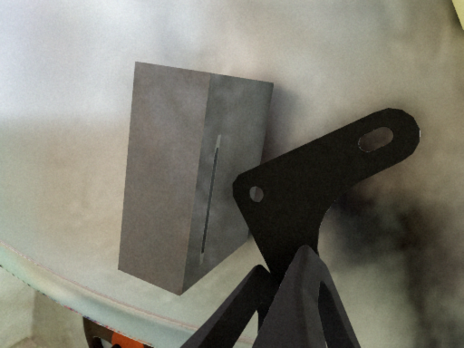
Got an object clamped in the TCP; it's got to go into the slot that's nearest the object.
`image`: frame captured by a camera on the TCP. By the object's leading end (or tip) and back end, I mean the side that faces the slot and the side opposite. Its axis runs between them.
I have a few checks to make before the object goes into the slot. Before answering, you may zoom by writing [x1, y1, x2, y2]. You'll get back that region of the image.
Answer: [180, 68, 460, 348]
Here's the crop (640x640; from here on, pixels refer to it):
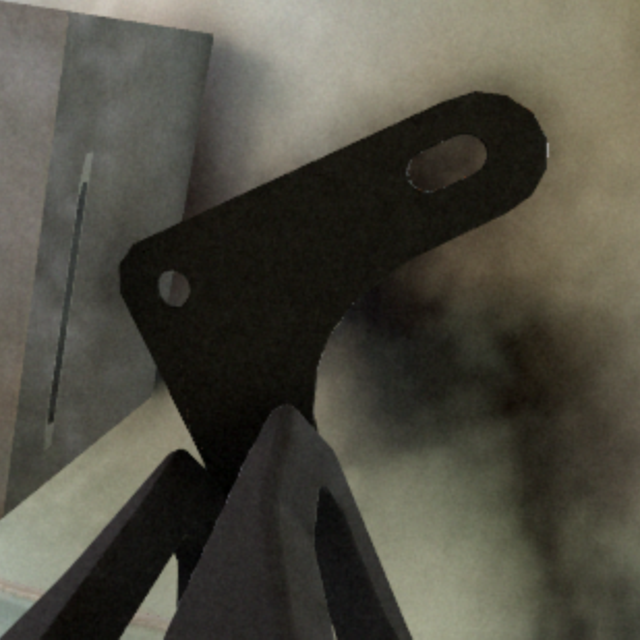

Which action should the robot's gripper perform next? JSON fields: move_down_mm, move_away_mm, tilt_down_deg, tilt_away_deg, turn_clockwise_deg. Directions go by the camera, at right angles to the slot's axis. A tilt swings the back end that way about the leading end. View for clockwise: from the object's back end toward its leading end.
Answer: {"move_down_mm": 10.2, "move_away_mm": -6.0, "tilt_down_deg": -7, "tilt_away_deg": 0, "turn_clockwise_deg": 0}
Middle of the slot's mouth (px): (66, 307)
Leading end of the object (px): (119, 264)
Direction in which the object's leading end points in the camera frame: [-0.85, -0.36, 0.39]
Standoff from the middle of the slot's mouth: 5 mm
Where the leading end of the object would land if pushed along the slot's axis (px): (95, 257)
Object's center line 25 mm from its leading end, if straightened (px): (248, 300)
